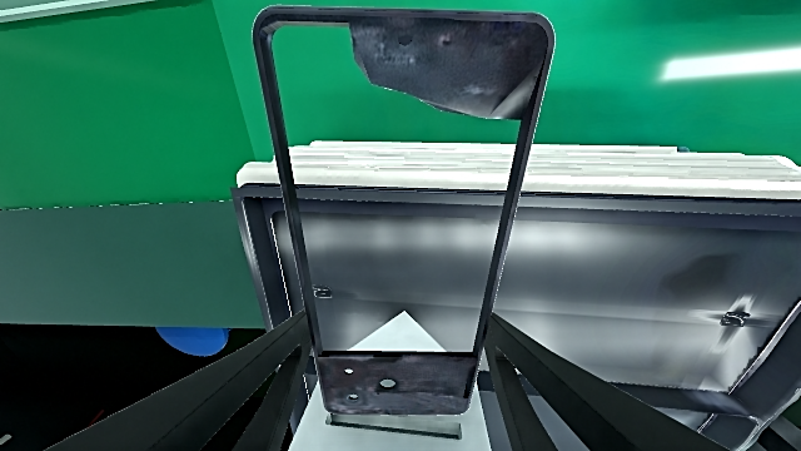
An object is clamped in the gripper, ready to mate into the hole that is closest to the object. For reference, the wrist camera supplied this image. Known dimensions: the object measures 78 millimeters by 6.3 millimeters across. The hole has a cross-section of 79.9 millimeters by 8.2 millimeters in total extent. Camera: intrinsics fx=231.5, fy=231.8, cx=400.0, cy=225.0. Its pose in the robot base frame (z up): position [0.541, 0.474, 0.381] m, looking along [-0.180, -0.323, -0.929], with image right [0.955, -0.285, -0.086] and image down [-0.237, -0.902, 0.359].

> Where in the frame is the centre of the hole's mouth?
(392, 423)
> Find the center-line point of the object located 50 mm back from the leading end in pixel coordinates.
(398, 346)
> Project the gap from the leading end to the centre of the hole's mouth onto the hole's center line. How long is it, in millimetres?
16.8 mm
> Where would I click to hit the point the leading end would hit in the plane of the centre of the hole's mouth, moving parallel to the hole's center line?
(396, 428)
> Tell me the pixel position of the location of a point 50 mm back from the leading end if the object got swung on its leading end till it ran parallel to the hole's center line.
(396, 342)
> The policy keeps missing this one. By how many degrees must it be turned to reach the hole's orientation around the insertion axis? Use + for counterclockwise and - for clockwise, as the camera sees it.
-5°
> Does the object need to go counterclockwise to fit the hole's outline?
No
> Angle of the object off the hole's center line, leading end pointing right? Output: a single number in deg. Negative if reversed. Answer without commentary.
-1
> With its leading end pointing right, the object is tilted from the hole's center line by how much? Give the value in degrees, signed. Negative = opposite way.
-1
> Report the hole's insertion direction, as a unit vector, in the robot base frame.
[-0.29, -0.96, 0.00]
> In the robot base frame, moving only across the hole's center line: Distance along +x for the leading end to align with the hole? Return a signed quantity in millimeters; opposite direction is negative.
-2.6
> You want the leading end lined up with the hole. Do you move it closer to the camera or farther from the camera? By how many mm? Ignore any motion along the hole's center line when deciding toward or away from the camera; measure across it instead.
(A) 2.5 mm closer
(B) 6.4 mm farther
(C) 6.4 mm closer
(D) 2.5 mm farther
D
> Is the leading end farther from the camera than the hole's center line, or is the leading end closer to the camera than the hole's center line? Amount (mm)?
closer, 2.5 mm
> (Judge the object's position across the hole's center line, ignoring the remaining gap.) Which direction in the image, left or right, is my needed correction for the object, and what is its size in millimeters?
Left, 2.4 mm
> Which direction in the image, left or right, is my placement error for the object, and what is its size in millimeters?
Right, 2.4 mm
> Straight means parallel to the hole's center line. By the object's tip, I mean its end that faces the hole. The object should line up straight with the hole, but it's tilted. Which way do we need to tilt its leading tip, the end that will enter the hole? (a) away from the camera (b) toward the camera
b
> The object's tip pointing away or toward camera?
away
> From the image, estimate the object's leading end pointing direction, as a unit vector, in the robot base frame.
[-0.31, -0.95, -0.05]
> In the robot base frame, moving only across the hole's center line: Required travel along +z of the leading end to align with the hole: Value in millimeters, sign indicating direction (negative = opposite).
-2.2
